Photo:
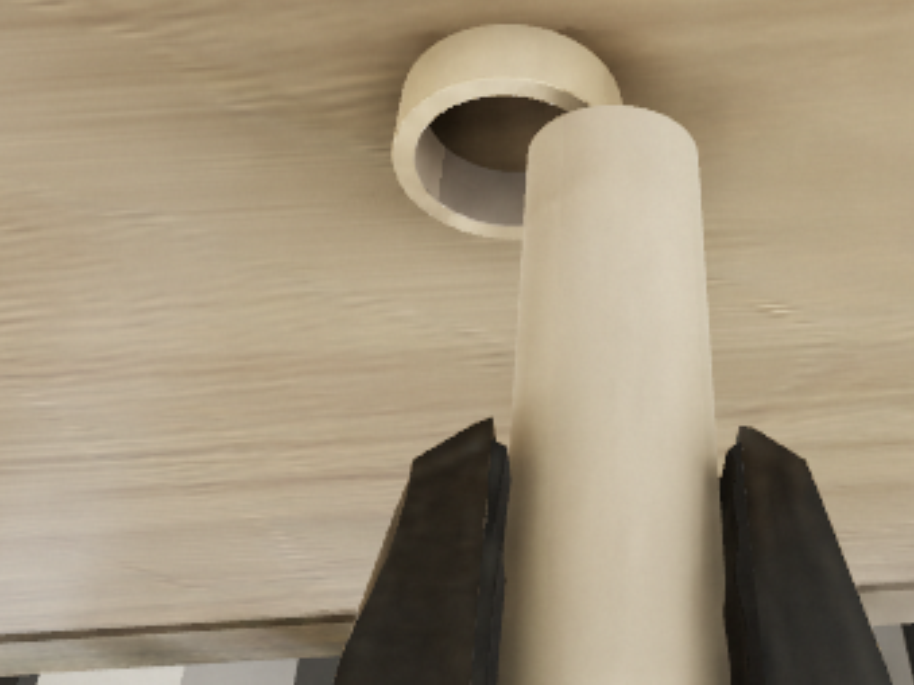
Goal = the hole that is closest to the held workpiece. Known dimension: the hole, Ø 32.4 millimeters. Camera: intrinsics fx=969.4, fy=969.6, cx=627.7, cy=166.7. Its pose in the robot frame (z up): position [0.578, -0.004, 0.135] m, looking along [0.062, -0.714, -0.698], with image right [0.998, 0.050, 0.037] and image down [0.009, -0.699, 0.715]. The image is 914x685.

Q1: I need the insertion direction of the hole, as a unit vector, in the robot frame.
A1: [0.00, 0.00, -1.00]
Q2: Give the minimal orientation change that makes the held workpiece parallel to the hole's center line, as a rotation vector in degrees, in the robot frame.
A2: [-8, 1, 0]
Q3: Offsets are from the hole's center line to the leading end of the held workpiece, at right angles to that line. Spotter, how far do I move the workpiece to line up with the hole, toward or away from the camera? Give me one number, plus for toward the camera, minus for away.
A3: -5.6 mm
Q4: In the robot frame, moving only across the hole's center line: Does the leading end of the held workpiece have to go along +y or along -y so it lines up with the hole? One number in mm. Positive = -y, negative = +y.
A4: 5.4
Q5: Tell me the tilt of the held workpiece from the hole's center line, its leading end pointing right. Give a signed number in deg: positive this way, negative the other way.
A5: 1
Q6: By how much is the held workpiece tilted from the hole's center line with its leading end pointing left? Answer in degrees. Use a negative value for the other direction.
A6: -1
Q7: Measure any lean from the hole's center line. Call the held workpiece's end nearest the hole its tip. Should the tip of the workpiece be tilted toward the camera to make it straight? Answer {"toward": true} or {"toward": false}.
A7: {"toward": false}
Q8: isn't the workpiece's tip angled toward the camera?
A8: yes
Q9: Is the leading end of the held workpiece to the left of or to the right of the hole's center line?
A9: right
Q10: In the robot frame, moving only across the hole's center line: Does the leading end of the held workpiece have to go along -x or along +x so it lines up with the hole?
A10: -x
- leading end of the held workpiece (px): (612,158)
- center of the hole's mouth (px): (509,165)
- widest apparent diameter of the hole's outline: 185 px
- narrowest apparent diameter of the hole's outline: 129 px
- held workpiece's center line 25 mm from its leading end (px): (613,286)
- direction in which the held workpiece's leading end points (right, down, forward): [-0.01, -0.80, 0.60]
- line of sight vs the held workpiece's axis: 53°
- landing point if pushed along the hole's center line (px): (612,145)
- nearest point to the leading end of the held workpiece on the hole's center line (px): (508,179)
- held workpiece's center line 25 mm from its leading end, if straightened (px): (617,274)
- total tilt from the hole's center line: 8°
